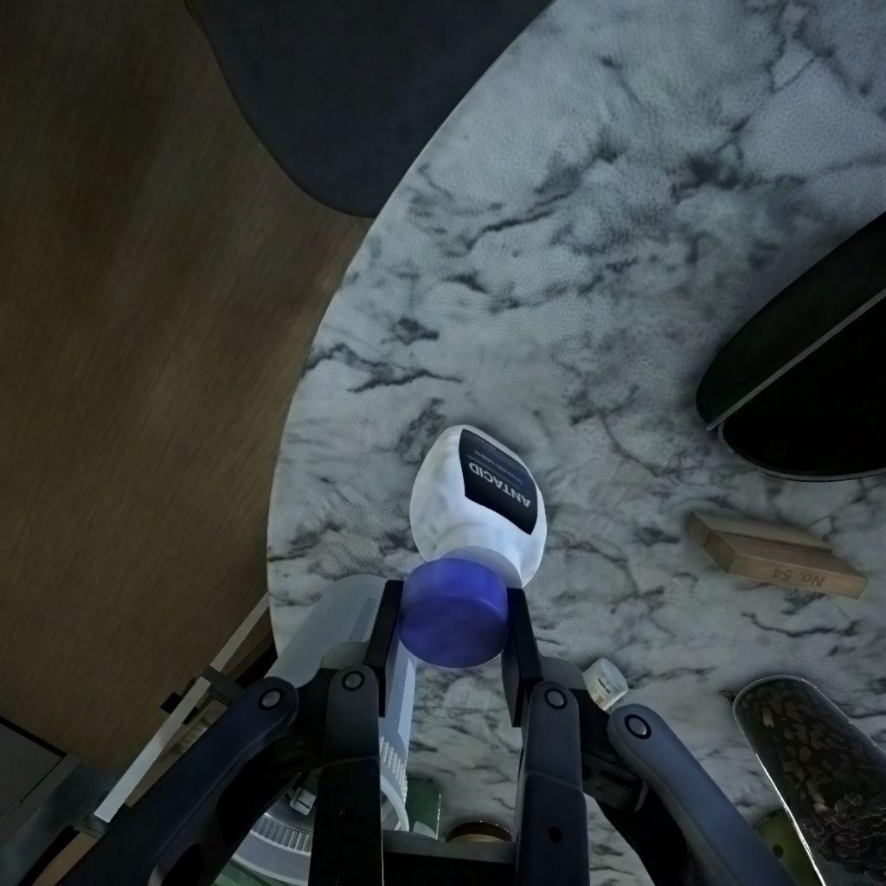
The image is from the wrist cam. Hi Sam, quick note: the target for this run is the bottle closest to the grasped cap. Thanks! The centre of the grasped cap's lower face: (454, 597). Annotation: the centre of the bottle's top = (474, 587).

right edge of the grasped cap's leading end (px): (508, 600)
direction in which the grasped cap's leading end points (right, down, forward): [0.06, -0.47, 0.88]
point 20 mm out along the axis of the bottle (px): (473, 628)
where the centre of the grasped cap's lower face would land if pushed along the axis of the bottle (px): (455, 589)
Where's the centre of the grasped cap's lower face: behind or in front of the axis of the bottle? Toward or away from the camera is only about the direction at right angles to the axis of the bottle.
behind
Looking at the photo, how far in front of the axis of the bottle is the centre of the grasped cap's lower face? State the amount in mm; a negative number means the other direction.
-1.8
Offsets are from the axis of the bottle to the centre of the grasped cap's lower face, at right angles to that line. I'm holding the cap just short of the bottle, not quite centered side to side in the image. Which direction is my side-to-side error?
Leftward.
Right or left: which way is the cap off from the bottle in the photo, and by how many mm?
Left, 7.2 mm
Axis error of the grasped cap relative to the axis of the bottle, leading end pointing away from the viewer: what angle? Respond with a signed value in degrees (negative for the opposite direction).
-10
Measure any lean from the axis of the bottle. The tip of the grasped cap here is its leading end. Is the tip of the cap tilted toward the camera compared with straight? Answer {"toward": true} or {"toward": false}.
{"toward": true}
